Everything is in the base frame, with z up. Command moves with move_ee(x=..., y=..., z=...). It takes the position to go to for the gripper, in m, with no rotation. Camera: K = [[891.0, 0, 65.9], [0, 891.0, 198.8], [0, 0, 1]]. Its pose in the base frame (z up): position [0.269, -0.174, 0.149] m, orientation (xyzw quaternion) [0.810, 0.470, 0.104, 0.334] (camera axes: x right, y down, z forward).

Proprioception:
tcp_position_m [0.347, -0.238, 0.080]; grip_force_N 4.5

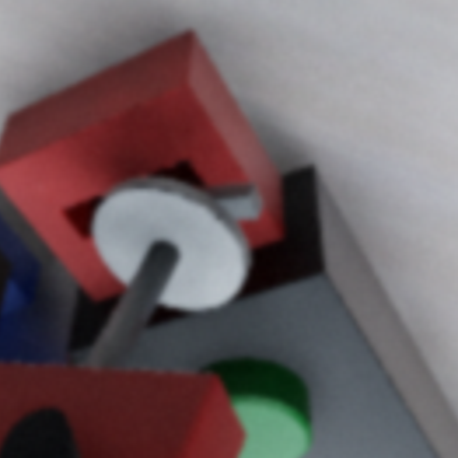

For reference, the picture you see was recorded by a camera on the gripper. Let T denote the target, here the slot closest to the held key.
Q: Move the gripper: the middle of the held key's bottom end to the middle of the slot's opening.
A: move_ee(x=0.349, y=-0.253, z=0.072)
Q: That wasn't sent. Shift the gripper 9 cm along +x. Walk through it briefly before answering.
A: Now at [0.347, -0.238, 0.080]
Move by [0.090, 0.000, 0.000]
x: 0.347 + 0.090 = 0.437
y: -0.238 + 0.000 = -0.238
z: 0.080 + 0.000 = 0.080
Answer: move_ee(x=0.437, y=-0.238, z=0.080)
